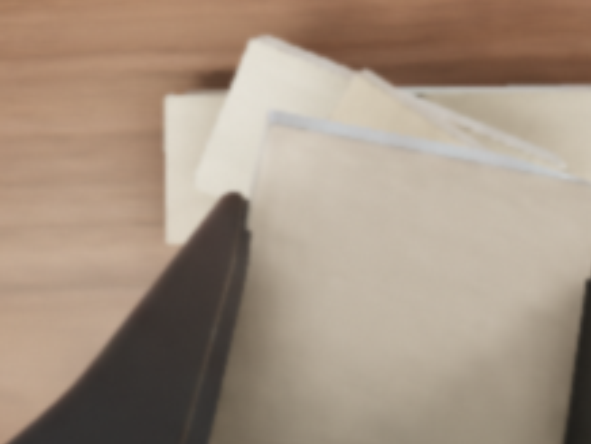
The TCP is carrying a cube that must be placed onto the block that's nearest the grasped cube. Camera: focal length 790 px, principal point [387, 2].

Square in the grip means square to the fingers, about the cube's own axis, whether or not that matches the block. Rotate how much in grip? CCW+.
+2°

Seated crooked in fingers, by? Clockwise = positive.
+2°

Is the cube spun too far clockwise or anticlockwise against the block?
anticlockwise

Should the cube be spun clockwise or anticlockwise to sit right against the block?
clockwise

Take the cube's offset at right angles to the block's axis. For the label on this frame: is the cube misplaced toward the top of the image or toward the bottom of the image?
Top

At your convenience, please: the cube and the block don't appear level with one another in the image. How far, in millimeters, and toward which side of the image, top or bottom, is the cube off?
Toward the top, 0.6 mm

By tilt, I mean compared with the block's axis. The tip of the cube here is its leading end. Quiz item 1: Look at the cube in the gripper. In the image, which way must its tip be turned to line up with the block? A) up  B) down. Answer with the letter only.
A

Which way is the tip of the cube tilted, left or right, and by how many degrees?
Left, 12 degrees

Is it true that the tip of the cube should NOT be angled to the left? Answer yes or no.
yes
